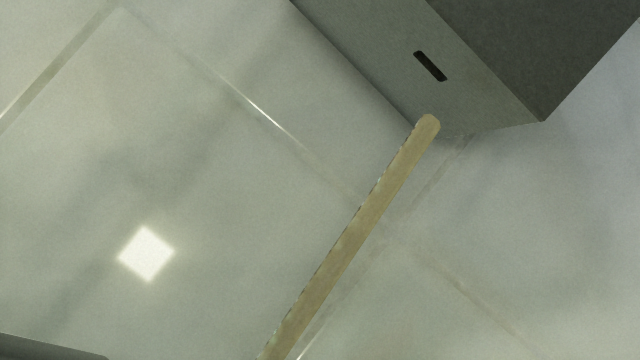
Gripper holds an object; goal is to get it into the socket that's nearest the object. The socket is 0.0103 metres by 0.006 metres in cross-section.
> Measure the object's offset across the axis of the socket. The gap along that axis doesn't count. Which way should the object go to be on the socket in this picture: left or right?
left
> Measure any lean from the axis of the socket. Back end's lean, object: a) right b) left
a
